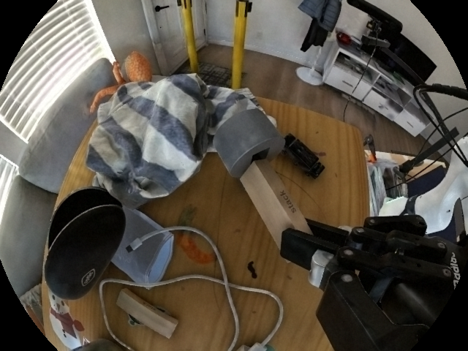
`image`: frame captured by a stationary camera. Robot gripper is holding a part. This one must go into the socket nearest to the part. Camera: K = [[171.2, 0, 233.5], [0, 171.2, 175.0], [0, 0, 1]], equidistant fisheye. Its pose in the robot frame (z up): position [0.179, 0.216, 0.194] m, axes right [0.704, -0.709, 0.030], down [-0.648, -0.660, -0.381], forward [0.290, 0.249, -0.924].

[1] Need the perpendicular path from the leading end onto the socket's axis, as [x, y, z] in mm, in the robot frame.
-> [6.6, -2.0, 5.2]

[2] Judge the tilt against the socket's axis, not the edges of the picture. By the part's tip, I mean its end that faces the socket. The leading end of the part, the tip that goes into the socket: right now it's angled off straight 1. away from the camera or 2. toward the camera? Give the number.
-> 1

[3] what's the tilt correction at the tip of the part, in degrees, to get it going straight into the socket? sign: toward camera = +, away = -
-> +4°

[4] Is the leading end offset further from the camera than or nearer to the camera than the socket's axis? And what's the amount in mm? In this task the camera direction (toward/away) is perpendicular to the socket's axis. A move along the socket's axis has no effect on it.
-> Can't tell exactly from this view: probably between 0.0 mm and 10.0 mm further. A closer look or another angle would help.

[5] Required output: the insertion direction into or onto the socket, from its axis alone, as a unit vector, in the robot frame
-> [0.29, 0.96, 0.00]

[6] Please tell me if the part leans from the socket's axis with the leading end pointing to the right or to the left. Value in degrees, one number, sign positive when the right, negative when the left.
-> 0

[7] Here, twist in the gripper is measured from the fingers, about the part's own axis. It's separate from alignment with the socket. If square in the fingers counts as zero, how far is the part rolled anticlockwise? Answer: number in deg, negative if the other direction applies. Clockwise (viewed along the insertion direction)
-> +1

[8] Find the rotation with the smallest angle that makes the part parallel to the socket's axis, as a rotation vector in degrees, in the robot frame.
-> [3, -1, 2]

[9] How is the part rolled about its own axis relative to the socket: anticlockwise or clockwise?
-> Clockwise

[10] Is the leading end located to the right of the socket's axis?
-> No

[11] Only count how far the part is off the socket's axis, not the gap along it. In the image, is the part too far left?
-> Yes
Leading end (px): x=252, y=168
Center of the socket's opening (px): x=259, y=159
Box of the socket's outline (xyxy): [248, 146, 270, 169]
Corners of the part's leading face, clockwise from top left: x=253, y=160, x=266, y=158, x=252, y=176, x=239, y=179
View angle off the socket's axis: 71 degrees
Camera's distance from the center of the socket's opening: 13.3 cm
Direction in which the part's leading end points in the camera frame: [-0.45, -0.81, 0.38]
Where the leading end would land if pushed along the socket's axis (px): x=250, y=165
